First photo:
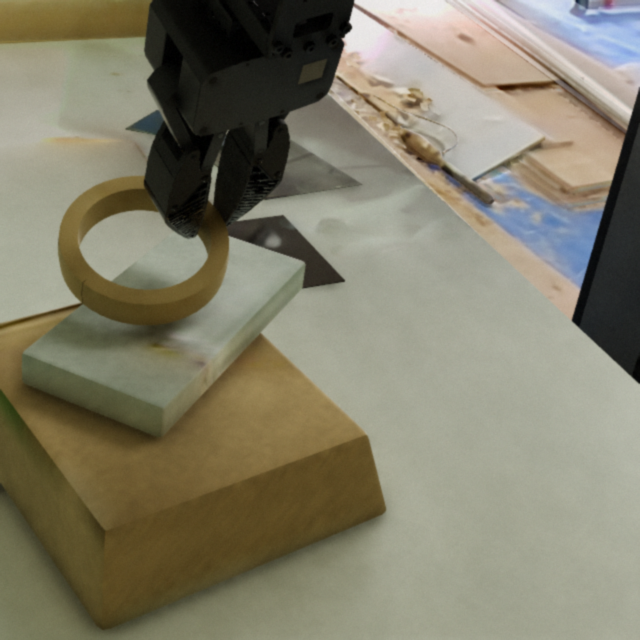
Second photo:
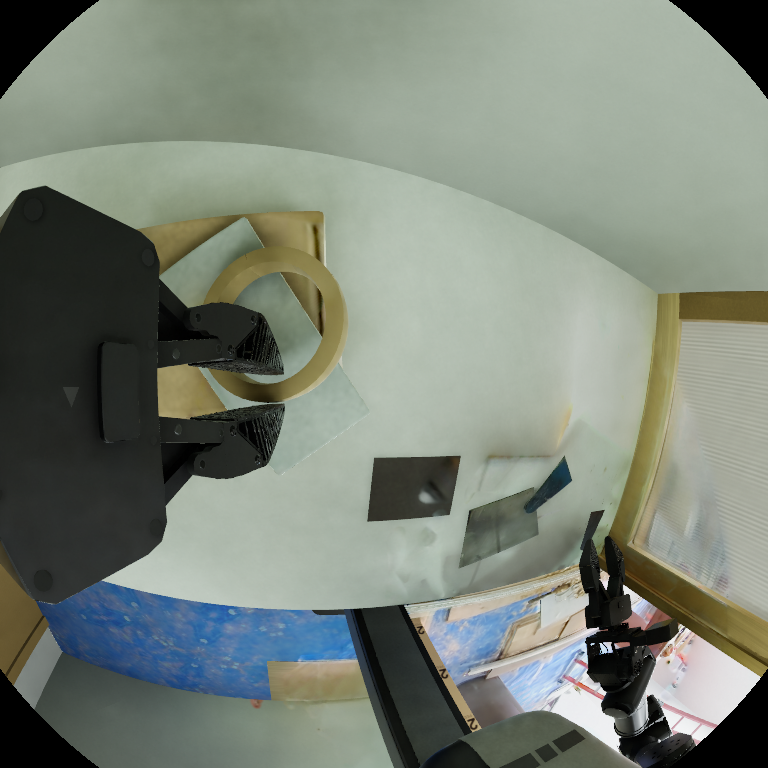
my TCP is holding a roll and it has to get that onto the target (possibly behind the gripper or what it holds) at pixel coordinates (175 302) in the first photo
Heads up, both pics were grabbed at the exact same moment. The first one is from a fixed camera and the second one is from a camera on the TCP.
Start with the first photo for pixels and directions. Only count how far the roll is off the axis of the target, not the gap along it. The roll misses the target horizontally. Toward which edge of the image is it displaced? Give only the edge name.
left

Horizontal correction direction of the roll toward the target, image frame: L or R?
R

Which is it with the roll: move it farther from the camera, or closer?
Move it closer to the camera, 8.5 mm.

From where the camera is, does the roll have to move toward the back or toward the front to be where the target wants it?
front

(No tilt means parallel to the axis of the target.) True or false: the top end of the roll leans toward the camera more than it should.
True

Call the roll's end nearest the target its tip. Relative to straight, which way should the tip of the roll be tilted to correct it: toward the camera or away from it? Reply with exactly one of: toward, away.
toward
